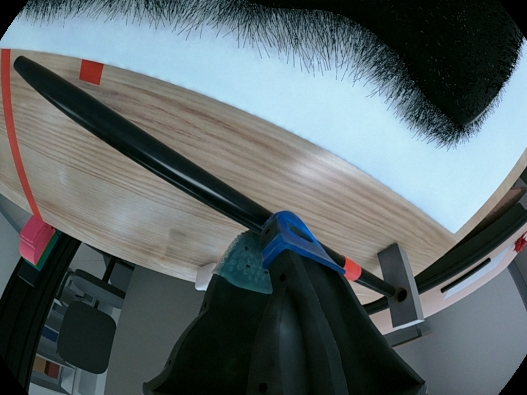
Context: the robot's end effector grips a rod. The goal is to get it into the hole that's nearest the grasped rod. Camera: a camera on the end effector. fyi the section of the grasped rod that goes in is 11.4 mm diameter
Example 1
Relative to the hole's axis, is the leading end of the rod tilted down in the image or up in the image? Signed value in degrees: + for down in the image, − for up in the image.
1
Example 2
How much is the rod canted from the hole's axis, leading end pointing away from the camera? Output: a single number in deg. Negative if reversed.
0
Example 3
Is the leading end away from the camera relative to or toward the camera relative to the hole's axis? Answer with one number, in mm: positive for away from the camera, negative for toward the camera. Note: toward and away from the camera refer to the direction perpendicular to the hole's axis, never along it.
9
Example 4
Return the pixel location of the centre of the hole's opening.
[399, 294]
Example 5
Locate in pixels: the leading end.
[390, 291]
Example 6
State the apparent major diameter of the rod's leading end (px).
12
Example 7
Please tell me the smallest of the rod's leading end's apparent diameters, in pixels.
10
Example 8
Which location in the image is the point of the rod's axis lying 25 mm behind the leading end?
[381, 287]
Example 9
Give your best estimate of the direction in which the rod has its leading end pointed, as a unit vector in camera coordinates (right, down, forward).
[0.75, 0.49, 0.44]
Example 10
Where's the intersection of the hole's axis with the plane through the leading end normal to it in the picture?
[398, 294]
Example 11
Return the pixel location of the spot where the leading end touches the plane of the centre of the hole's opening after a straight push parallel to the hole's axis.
[391, 292]
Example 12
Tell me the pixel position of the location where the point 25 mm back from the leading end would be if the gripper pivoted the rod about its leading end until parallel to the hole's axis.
[381, 287]
